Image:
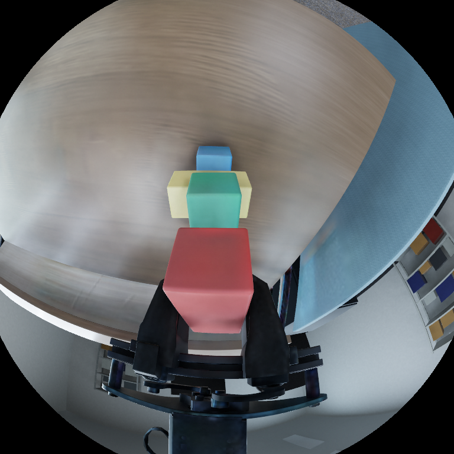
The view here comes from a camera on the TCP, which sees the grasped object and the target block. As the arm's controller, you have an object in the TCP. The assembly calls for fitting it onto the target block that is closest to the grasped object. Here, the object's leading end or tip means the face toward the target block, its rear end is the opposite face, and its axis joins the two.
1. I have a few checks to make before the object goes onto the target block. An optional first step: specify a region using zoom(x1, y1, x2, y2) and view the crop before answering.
zoom(120, 150, 330, 360)
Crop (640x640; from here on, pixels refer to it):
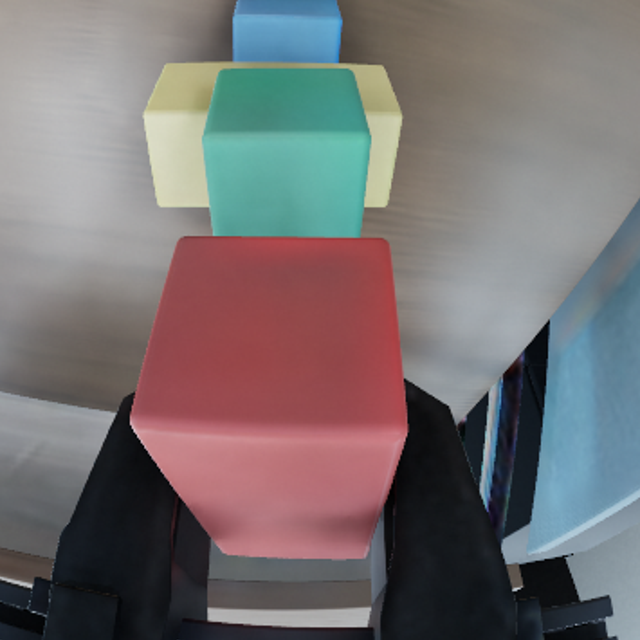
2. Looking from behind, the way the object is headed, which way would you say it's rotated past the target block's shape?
Counterclockwise.
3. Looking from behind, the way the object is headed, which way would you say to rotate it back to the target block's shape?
Clockwise.
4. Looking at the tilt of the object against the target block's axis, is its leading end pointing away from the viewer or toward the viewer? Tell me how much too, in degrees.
Toward, 0.8°
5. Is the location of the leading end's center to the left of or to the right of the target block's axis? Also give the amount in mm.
0 mm
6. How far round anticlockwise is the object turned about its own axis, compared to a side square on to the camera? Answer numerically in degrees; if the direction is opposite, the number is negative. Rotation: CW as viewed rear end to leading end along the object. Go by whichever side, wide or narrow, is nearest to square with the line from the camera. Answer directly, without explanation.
4.7
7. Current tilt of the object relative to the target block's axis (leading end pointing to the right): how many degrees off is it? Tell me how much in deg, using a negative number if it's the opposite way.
4.5
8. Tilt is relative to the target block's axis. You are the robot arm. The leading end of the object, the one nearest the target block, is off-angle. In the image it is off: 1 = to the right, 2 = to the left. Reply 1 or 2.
1
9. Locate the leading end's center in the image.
x=292, y=358
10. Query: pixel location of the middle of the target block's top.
x=287, y=261
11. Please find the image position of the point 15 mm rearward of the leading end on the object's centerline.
x=287, y=434
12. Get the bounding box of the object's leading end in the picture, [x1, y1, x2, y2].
[176, 231, 390, 433]
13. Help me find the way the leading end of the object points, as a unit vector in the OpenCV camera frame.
[0.01, -0.68, 0.73]
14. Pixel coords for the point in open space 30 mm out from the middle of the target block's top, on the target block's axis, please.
x=291, y=385
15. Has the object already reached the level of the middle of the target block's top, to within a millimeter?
No
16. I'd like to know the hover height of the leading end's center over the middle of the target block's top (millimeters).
24 mm
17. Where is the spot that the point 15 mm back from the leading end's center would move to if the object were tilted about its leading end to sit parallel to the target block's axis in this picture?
x=295, y=434
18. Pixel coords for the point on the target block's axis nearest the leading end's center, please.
x=290, y=359
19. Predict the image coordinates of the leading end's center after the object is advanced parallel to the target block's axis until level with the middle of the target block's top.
x=289, y=261
